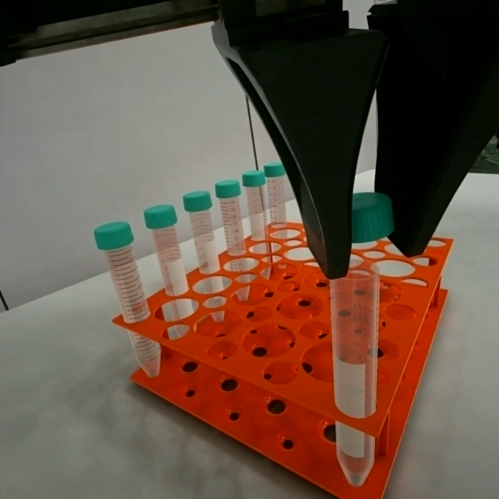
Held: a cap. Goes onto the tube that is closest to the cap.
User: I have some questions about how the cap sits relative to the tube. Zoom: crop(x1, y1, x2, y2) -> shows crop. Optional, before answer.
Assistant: crop(300, 190, 420, 310)
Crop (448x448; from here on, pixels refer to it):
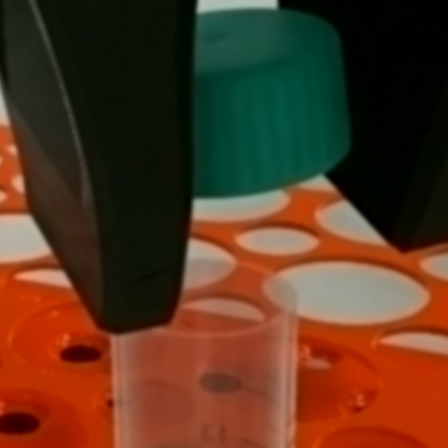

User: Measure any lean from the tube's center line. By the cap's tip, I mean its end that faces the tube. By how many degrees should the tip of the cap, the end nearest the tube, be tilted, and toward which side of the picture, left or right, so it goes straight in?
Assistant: 4.6° to the left

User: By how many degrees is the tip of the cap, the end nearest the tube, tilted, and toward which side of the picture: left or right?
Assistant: 4.6° to the right

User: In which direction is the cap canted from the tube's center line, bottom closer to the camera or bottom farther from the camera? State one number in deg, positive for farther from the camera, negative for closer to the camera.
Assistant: 1.4

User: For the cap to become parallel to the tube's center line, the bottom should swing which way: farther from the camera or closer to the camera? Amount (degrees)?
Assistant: closer, 1.4°

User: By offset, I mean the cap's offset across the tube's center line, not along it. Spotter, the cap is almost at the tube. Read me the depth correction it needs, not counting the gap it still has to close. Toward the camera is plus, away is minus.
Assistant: +2 mm

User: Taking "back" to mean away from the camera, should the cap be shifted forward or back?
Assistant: forward

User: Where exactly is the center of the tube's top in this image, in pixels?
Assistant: (202, 294)

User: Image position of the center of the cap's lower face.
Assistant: (223, 152)

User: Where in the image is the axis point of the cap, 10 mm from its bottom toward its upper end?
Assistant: (215, 46)

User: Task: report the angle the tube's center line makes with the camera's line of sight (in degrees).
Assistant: 63.2°

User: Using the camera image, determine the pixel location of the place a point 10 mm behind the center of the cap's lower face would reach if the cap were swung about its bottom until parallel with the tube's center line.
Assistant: (224, 45)

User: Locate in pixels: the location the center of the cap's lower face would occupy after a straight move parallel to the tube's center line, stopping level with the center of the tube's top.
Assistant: (222, 285)
